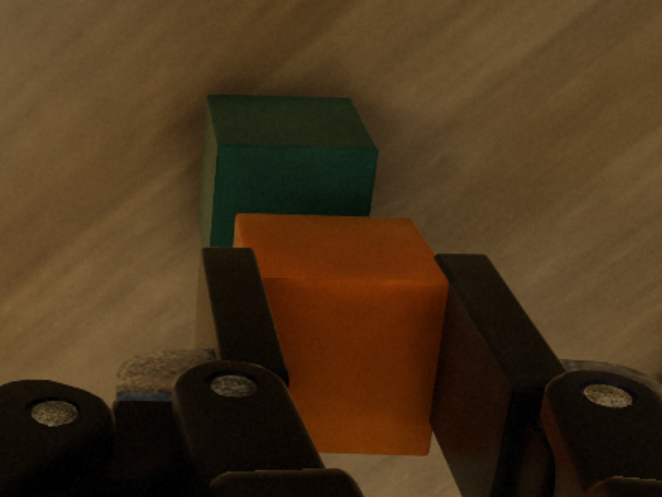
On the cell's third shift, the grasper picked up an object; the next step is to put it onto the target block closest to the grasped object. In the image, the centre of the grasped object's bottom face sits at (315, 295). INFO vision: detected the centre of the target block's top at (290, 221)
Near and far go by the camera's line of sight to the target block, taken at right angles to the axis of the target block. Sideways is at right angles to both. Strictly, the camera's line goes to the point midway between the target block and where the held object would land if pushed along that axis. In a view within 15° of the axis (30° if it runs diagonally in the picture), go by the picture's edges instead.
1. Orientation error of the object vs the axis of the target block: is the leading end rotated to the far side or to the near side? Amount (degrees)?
Far side, 5 degrees

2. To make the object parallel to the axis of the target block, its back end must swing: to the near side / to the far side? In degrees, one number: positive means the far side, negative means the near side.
5
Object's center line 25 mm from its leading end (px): (343, 368)
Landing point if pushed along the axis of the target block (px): (300, 248)
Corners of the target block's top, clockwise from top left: (217, 144), (380, 148), (360, 293), (206, 289)

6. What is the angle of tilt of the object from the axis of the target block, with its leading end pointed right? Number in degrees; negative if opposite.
-1

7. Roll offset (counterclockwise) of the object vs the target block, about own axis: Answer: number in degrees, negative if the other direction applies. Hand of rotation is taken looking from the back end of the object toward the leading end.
0
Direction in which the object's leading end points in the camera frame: [0.03, -0.40, 0.92]

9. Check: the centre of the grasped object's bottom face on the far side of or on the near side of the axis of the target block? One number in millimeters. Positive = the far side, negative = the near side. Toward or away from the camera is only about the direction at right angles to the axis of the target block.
5.3

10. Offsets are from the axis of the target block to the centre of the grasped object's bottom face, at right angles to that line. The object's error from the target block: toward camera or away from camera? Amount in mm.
Away from camera, 5.3 mm.
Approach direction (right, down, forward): [0.02, -0.47, 0.88]
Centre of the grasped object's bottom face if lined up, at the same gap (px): (304, 266)
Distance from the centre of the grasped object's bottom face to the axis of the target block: 5.3 mm
